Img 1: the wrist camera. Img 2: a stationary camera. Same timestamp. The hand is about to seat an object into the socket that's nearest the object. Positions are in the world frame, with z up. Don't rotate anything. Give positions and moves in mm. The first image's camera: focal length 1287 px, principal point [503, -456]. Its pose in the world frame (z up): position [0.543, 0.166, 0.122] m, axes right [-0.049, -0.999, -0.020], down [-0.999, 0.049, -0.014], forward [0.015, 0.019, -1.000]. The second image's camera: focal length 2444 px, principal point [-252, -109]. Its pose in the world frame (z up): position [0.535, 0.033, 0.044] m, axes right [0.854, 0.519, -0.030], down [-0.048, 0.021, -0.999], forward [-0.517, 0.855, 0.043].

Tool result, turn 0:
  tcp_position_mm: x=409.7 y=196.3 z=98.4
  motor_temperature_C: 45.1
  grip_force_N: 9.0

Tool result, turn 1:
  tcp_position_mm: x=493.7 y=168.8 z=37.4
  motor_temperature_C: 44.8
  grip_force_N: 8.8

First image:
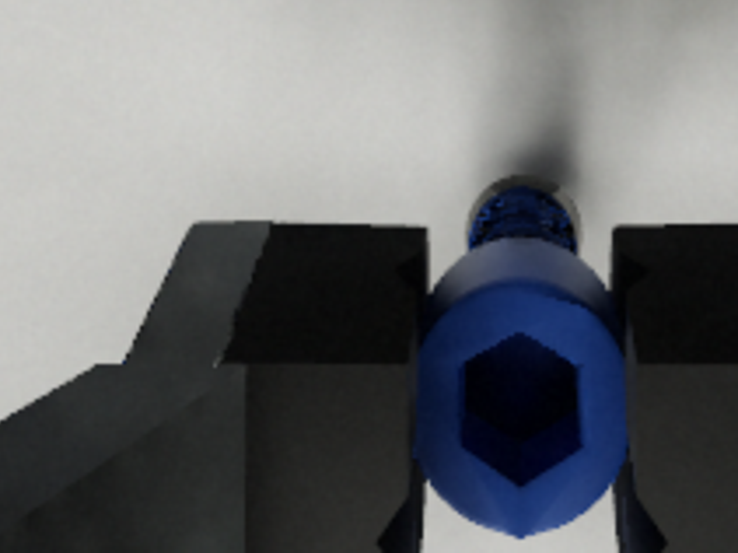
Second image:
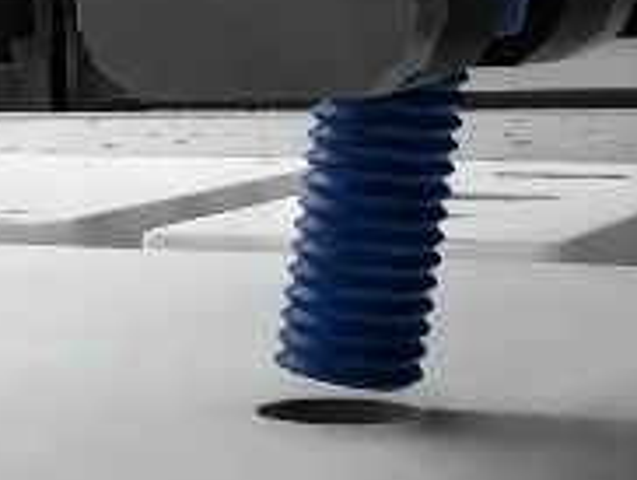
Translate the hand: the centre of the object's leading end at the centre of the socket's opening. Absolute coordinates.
x=493.2 y=168.7 z=35.3

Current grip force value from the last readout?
8.8 N
